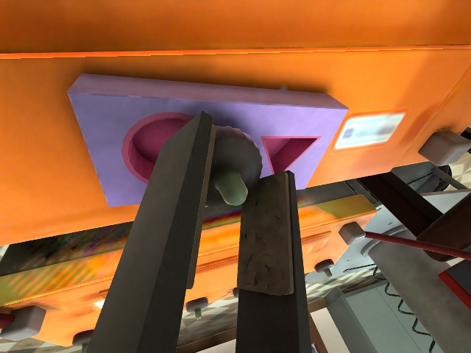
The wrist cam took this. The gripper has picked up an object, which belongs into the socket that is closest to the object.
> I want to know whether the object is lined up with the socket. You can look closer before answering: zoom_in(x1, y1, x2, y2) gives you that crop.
zoom_in(140, 40, 380, 280)
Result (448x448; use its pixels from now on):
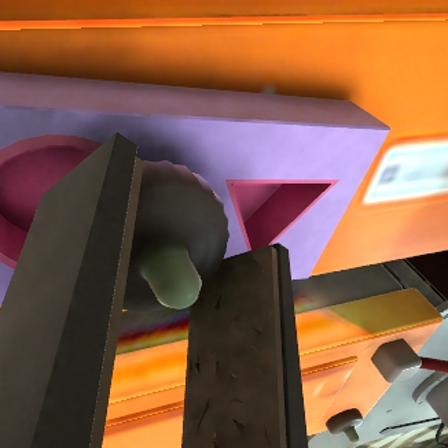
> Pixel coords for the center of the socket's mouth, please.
(64, 216)
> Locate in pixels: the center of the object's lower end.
(146, 231)
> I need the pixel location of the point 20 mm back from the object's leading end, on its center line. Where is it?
(175, 282)
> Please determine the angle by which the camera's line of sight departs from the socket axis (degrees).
36.6 degrees
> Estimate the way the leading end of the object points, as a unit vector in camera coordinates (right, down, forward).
[-0.35, -0.55, 0.76]
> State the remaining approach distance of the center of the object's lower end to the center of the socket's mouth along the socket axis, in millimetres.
11 mm
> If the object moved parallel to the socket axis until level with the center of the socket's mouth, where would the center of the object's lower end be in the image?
(137, 203)
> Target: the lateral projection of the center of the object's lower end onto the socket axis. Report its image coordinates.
(67, 246)
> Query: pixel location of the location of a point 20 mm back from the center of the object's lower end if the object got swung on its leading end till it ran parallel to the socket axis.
(168, 293)
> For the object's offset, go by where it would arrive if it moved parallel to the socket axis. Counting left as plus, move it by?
18 mm
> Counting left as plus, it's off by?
-18 mm
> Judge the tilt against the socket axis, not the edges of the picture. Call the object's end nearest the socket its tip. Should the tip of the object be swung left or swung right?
It should be swung right.
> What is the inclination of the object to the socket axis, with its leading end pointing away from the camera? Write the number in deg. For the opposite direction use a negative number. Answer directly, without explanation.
7.0
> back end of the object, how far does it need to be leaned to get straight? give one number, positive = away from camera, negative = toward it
+7.0°
